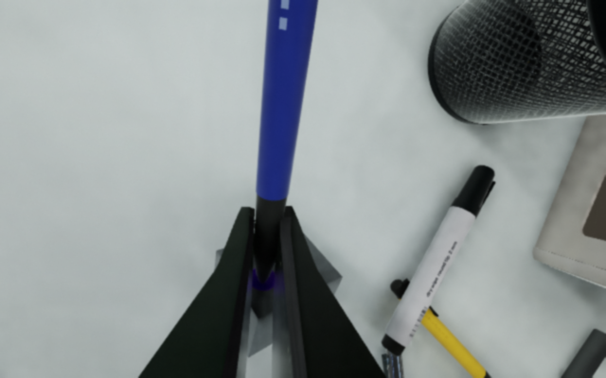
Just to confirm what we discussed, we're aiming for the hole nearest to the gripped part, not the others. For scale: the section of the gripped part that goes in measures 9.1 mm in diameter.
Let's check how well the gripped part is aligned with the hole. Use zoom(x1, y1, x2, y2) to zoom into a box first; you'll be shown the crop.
zoom(220, 210, 320, 310)
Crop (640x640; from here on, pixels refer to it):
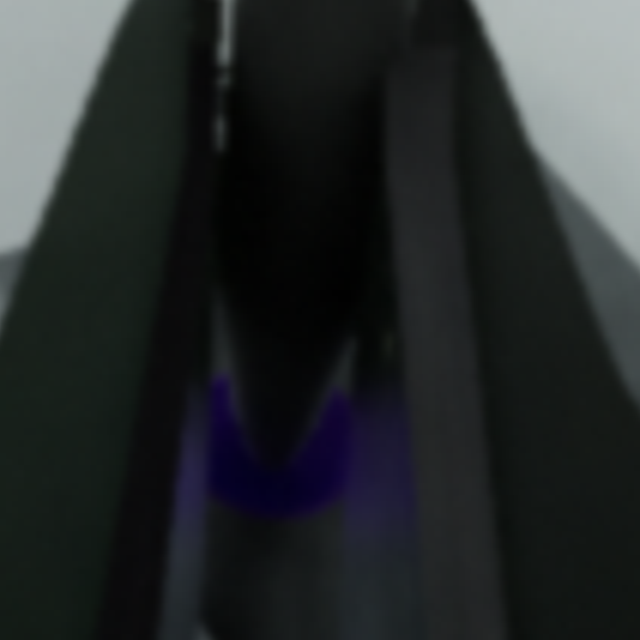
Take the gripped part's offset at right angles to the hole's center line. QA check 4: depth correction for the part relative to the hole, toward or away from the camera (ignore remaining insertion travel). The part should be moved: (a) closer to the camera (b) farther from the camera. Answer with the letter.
b
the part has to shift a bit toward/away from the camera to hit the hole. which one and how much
away, 2 mm
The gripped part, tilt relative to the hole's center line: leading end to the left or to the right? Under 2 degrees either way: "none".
right
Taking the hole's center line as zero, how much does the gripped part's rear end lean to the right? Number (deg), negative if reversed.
-5
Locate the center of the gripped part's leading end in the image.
[273, 453]
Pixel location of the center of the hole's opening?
[273, 438]
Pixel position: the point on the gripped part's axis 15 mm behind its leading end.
[292, 281]
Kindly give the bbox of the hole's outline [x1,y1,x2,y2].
[188, 370, 357, 511]
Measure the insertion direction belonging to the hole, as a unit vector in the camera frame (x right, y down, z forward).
[-0.23, 0.80, 0.55]
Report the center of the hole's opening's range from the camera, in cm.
12.3 cm
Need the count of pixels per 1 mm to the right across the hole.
16.2
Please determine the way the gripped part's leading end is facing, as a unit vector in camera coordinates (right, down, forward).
[-0.15, 0.82, 0.55]
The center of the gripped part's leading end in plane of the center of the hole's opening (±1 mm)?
yes
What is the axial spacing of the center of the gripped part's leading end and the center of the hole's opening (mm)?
1 mm
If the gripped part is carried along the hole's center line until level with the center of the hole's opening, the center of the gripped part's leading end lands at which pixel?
[271, 459]
